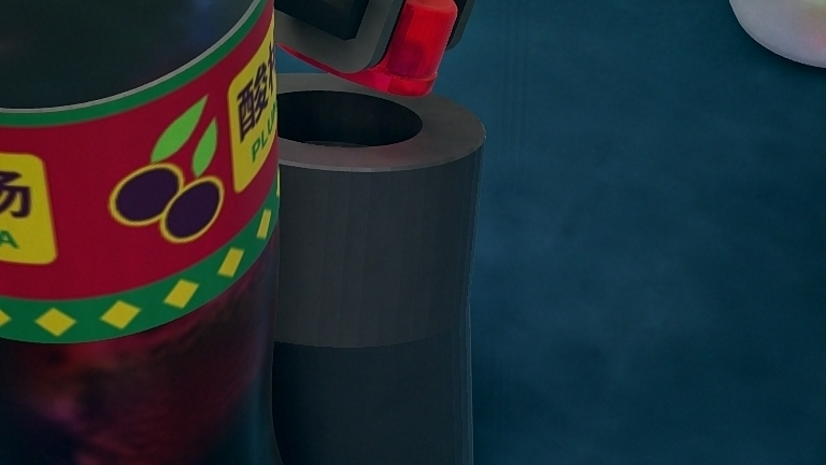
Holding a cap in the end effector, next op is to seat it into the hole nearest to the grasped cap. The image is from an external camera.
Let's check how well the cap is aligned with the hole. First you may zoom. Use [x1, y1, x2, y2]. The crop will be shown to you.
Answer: [170, 0, 520, 350]
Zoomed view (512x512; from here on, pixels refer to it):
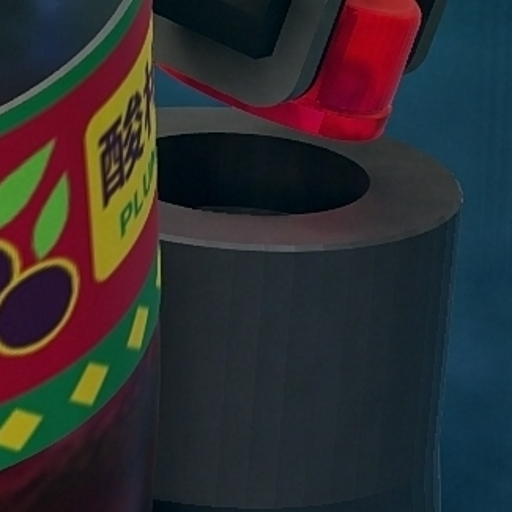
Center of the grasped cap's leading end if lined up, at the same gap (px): (247, 87)
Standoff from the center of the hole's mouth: 11 mm
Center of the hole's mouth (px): (241, 172)
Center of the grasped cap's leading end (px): (262, 89)
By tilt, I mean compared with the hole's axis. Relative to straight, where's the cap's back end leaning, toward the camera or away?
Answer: It's leaning away from the camera.
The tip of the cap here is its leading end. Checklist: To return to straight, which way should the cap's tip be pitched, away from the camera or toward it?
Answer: The tip should be pitched 3° away from the camera.
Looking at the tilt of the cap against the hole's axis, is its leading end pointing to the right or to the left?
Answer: Left
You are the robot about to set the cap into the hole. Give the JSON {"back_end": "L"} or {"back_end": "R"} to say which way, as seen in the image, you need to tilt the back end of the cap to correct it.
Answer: {"back_end": "L"}
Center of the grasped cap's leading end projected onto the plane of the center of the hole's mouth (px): (255, 174)
